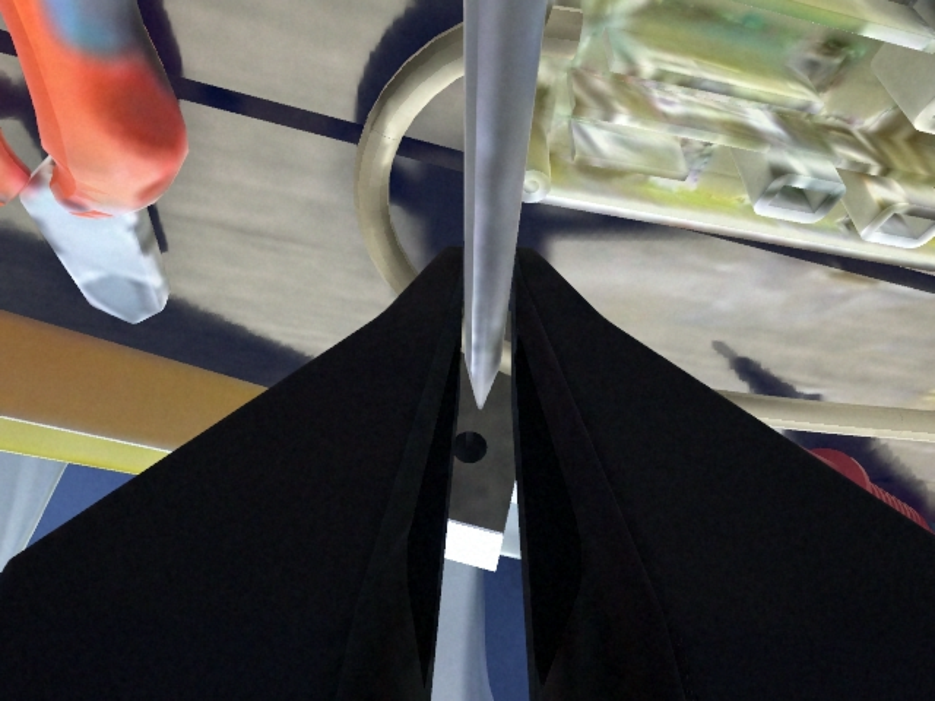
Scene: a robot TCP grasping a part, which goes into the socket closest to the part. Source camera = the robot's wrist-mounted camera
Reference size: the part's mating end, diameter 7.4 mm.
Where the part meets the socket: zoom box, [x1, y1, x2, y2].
[380, 300, 590, 510]
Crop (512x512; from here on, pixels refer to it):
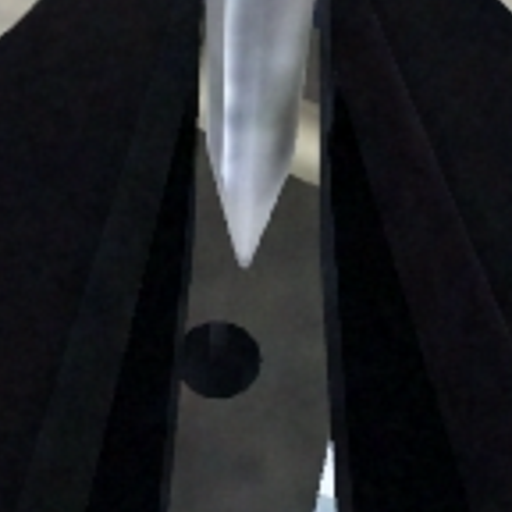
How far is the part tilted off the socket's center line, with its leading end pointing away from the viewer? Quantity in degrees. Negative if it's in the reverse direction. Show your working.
If it were straight, the part would be seen about 30° from end-on
It's seen about 29° from end-on
Its tail end leans 30 - 29 = 1° toward the viewer, so its leading end points away from the viewer
Final answer: 1
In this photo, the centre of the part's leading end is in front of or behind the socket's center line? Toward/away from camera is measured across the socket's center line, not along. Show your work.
Leading end at (244, 263), socket at (218, 359)
Gap along the axis ≈ 14.7 mm
Pushed straight in, it lands at (238, 335)
Its miss has a component of 24.9 px away from the viewer
Scale that way ≈ 8.92 px/mm
Offset = 24.9 / 8.92 = 2.8 mm
Final answer: Behind
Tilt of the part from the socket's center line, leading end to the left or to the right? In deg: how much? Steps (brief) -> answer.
Leading end at (244, 263)
30 mm back along its center line: (255, 71)
If it were straight, that would be at (258, 65)
The difference has a component of 2.6 px to the left
At about 13.2 px/mm, that's 2.6 / 13.2 = 0.2 mm
Its tail end leans asin(0.2 / 30) = 0° that way
Final answer: 0°
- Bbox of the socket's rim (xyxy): [175, 321, 261, 398]
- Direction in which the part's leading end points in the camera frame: [-0.01, 0.57, 0.82]
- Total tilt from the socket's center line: 1°
